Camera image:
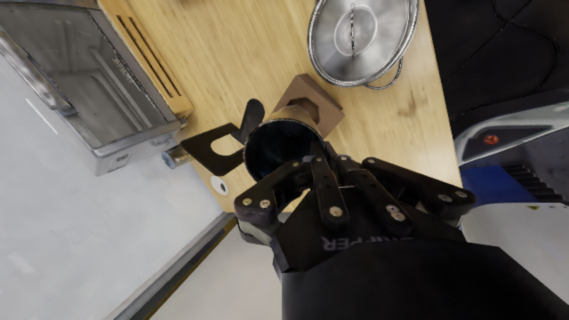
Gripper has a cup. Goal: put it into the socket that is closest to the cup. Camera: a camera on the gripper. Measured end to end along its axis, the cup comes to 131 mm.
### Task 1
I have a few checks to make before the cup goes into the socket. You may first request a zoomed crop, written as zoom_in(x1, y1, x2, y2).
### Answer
zoom_in(240, 70, 340, 170)
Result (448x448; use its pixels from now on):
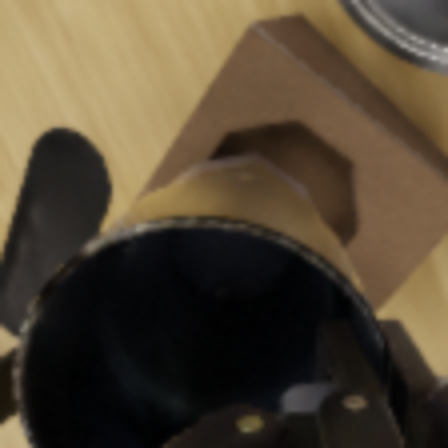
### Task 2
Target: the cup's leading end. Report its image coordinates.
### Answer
[238, 230]
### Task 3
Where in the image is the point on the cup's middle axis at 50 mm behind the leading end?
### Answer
[228, 276]
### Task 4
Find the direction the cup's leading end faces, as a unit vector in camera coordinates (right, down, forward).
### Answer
[0.10, -0.48, 0.87]
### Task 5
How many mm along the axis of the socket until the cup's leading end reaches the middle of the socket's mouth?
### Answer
Hard to tell when looking along the axis: roughly 0 to 28 mm. A look from the side would settle it.
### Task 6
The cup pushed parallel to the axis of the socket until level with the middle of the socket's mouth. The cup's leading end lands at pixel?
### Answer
[238, 227]
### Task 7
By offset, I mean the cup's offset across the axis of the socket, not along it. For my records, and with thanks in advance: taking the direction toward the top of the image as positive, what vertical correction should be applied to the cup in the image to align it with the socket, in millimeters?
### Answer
+6.3 mm
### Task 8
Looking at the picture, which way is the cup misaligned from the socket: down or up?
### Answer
Down
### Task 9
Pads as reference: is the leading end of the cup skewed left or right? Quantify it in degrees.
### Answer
Right, 6°
